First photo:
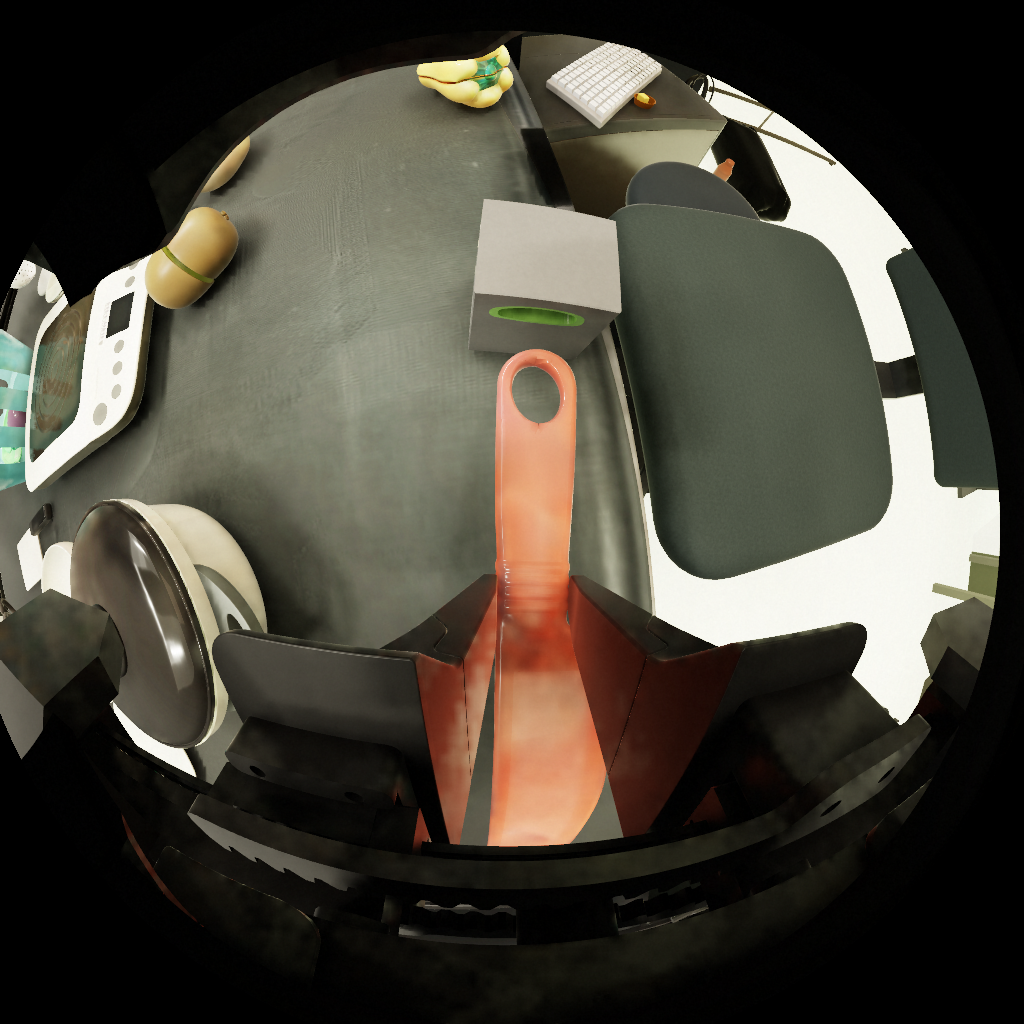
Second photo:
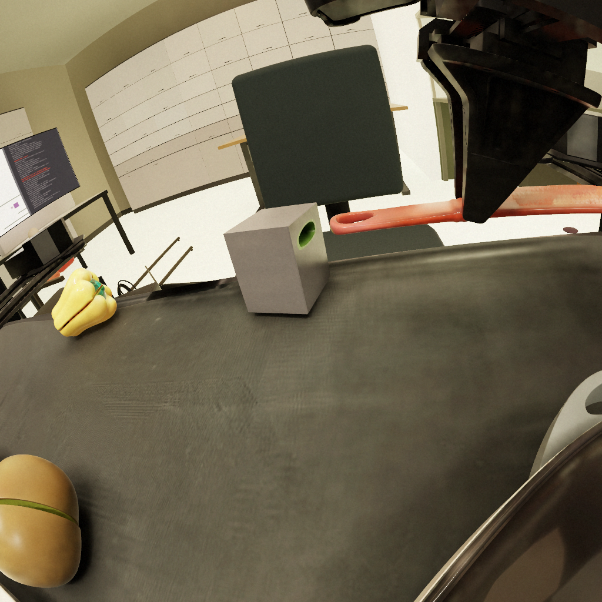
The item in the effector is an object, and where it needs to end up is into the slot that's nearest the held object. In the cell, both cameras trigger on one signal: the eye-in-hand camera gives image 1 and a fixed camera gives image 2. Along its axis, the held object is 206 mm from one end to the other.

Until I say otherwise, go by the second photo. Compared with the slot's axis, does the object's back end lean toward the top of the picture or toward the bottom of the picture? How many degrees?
up, 5.1°
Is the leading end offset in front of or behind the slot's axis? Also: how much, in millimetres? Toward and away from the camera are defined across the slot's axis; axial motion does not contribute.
in front, 2 mm
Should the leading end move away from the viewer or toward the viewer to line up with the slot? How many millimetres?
away, 2 mm
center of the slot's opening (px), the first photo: [537, 315]
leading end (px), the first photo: [537, 351]
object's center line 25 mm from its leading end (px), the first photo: [538, 428]
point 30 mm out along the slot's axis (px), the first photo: [534, 401]
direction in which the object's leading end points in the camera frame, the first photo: [0.00, -1.00, 0.01]
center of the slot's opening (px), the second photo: [307, 233]
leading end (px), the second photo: [330, 225]
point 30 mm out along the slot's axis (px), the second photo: [359, 230]
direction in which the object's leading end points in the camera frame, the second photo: [-0.91, 0.08, 0.41]
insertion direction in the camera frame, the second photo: [-0.91, -0.01, 0.40]
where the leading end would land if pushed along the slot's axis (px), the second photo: [305, 227]
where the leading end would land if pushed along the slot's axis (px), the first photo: [538, 310]
